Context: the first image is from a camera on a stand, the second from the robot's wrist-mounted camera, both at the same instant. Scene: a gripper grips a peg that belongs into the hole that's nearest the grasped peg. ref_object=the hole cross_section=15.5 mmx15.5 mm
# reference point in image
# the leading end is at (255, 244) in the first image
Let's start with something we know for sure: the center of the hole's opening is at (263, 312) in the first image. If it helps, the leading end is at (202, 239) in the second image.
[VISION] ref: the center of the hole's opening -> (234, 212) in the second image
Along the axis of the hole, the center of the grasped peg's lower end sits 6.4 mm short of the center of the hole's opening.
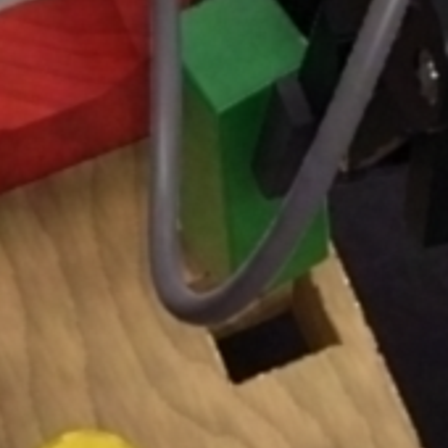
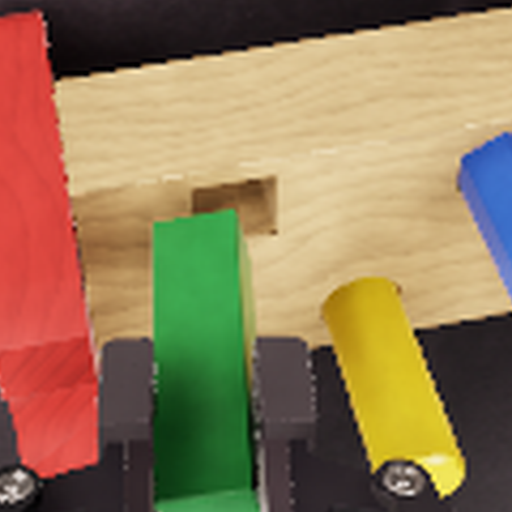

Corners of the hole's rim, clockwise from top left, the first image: (186, 282), (295, 239), (340, 342), (232, 385)
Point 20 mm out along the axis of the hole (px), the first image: (265, 263)
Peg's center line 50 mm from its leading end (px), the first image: (236, 57)
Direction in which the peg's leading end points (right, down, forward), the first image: [0.03, 0.42, 0.91]
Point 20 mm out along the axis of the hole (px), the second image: (259, 299)
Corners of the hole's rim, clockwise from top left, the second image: (190, 190), (276, 176), (277, 233), (195, 247)
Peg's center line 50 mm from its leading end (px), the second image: (212, 500)
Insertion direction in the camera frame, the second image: [-0.17, -0.66, 0.73]
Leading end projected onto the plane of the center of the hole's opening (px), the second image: (195, 212)
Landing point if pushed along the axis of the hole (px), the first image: (255, 260)
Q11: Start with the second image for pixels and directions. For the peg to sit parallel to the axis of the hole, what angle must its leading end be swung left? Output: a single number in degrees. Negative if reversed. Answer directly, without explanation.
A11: 8.8
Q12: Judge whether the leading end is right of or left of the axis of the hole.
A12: Left
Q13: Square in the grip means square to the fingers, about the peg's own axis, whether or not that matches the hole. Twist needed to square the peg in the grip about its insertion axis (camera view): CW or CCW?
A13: CW
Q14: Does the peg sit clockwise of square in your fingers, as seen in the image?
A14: No
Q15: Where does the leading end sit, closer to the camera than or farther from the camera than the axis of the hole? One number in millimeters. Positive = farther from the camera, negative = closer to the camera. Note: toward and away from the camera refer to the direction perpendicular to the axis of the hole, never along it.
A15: -2.7
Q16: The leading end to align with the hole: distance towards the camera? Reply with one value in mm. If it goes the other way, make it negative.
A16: -2.7
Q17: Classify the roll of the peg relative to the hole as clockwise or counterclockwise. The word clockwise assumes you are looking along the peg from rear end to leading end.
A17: Counterclockwise
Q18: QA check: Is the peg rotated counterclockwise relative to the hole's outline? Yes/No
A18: Yes
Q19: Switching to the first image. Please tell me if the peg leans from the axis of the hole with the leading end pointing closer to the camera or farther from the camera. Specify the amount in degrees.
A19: Closer, 8.3°
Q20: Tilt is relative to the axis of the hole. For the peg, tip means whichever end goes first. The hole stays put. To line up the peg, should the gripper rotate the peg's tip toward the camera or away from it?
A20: Rotate the tip 8.3° away from the camera.
